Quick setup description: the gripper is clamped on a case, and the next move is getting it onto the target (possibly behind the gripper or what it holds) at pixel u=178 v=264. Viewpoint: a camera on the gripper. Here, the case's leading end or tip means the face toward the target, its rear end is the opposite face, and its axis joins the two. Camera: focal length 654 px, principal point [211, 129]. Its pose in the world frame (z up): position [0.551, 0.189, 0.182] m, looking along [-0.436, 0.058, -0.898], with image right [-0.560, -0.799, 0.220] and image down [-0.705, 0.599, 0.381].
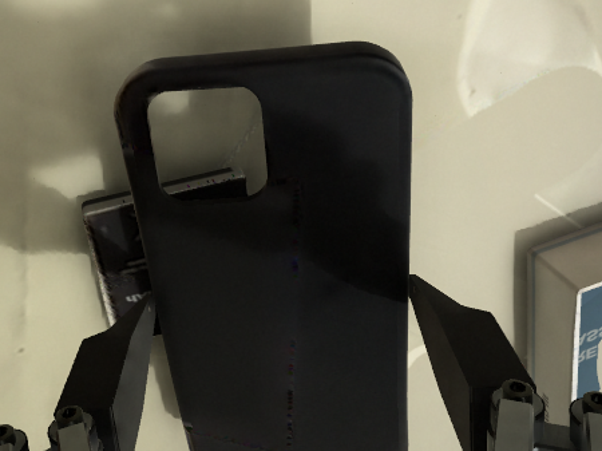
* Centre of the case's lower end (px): [280, 285]
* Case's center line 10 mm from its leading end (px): [281, 309]
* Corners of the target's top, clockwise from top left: [79, 212], [246, 173], [264, 309], [114, 349]
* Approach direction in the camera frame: [-0.22, -0.38, 0.90]
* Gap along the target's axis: 17 mm
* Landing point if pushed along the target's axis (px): [263, 254]
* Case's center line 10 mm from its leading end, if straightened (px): [290, 305]
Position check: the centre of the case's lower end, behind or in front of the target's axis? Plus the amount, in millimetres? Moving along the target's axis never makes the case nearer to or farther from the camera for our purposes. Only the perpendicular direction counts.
10 mm behind
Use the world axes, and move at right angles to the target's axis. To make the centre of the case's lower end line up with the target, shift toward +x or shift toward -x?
+x
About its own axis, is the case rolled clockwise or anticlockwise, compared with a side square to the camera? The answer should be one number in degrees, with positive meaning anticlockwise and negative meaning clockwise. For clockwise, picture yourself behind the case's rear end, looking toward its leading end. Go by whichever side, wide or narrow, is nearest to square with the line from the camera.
2
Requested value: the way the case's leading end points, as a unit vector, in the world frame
[-0.07, -0.28, -0.96]
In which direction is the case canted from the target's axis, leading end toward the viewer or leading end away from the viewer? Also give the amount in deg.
1 degree toward
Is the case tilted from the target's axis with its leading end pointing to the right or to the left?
Right
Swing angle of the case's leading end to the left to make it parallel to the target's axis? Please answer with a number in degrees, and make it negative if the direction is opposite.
16
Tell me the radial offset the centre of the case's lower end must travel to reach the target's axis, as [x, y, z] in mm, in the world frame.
[16.9, 23.1, 0.0]
